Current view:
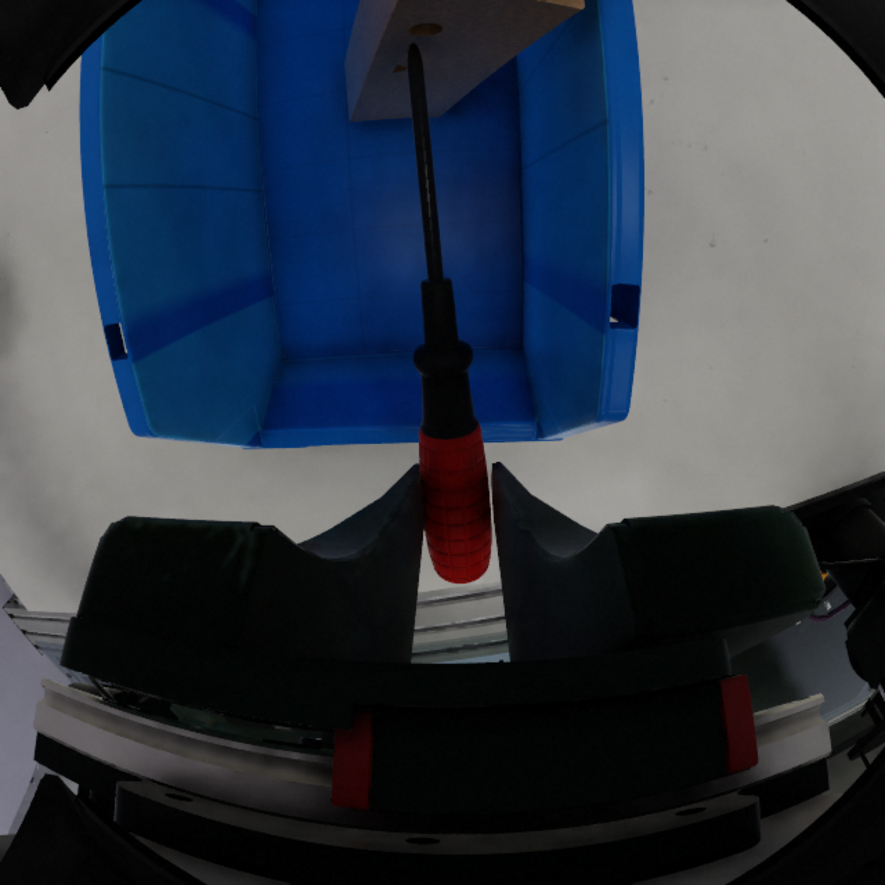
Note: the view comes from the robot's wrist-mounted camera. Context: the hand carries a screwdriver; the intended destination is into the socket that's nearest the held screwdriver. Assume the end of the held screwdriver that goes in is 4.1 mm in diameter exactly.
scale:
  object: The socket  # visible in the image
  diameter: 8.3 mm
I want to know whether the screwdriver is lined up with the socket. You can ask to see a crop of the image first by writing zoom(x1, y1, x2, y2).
zoom(330, 0, 470, 140)
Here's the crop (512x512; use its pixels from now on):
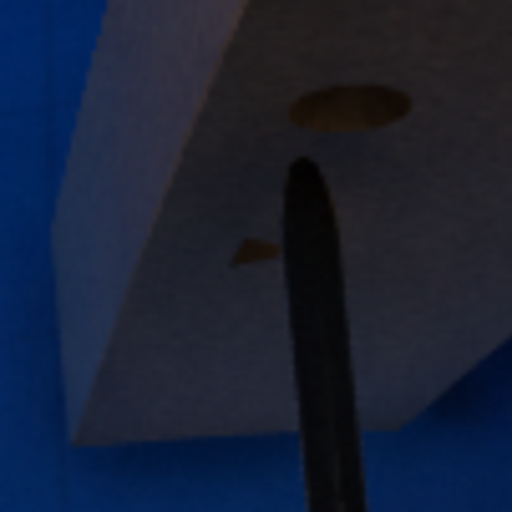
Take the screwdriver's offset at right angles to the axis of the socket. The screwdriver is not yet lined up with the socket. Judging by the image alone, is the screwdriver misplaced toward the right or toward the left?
Toward the left
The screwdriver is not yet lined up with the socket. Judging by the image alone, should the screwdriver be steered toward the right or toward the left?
Toward the right
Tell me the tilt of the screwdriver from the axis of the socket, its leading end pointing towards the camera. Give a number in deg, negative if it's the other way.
2
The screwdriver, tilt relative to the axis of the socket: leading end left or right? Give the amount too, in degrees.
0°
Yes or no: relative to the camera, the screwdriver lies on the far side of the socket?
Yes
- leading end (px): (302, 159)
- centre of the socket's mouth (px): (349, 109)
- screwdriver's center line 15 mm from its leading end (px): (321, 348)
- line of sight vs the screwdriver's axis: 68°
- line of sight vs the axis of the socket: 65°
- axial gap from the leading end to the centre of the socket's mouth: 2.1 mm
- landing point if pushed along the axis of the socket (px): (299, 135)
